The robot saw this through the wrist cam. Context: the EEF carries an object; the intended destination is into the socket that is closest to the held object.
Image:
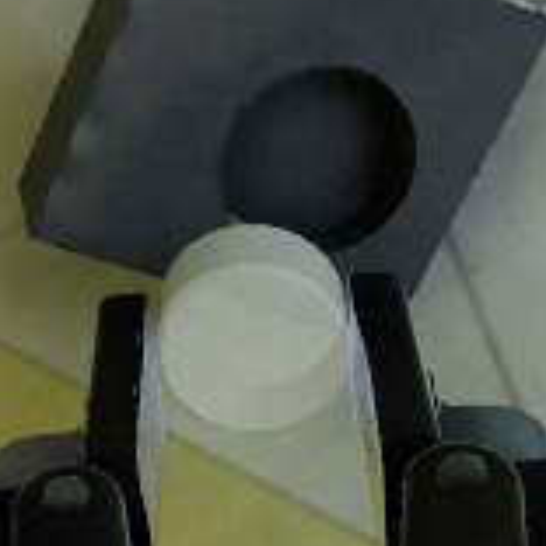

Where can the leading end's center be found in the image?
(251, 307)
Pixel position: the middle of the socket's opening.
(317, 164)
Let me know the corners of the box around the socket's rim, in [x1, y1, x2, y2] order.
[217, 65, 416, 257]
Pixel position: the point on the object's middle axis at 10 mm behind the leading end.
(252, 342)
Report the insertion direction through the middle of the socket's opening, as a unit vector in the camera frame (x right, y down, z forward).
[-0.14, -0.37, 0.92]
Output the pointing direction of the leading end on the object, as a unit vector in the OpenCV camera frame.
[0.09, -0.39, 0.92]
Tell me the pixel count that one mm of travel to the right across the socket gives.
6.7
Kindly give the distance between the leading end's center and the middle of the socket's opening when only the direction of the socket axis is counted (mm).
6.1
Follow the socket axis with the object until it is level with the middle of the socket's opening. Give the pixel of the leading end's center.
(241, 289)
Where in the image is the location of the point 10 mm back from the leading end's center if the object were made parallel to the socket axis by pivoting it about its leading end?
(269, 341)
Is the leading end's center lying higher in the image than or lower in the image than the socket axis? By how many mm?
19.5 mm lower
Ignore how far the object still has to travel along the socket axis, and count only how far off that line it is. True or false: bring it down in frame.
False
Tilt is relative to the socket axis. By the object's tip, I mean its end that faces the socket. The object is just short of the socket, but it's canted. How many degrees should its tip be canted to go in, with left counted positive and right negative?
+13°
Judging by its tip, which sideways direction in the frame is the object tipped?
Right
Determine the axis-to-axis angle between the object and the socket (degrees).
13
